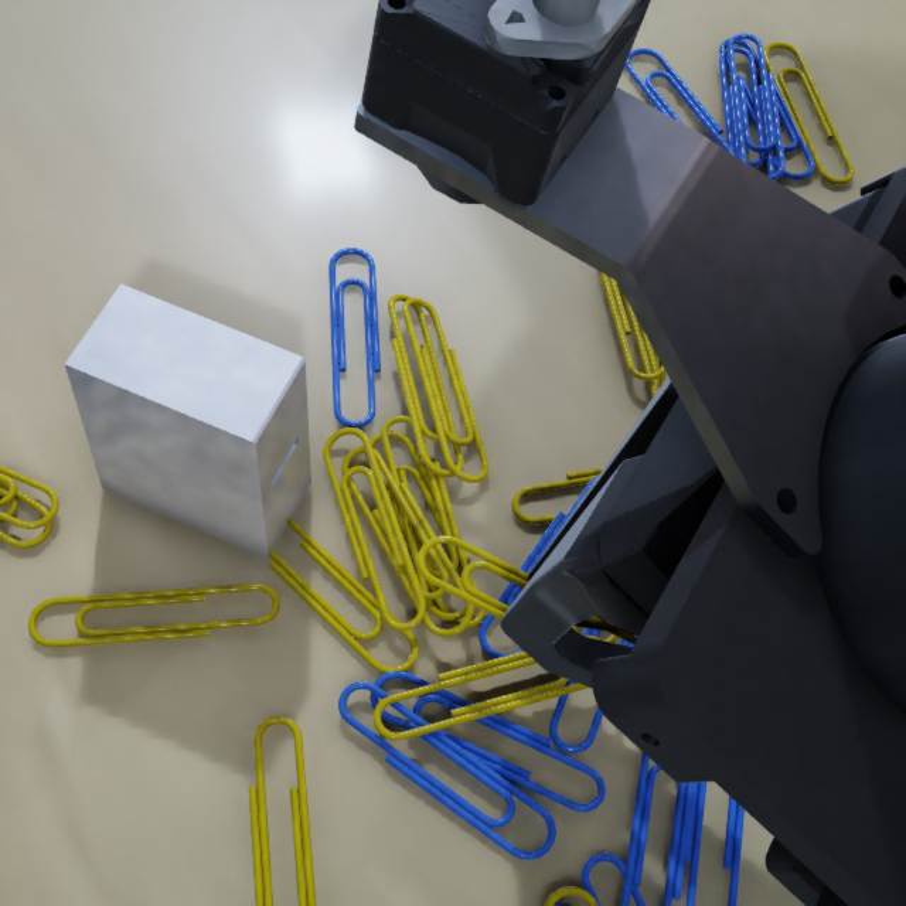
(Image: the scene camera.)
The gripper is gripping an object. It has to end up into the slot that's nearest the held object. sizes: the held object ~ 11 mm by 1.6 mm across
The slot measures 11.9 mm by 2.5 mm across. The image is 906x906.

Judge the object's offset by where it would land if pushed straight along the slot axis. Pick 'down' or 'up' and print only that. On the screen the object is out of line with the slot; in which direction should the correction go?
up

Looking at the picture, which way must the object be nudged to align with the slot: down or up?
Up

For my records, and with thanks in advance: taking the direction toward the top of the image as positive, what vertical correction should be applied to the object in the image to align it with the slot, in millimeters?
+5.6 mm

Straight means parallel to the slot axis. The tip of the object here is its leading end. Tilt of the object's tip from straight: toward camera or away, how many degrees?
Away, 3°

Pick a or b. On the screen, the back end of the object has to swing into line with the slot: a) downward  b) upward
b

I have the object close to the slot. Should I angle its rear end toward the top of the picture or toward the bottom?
Top
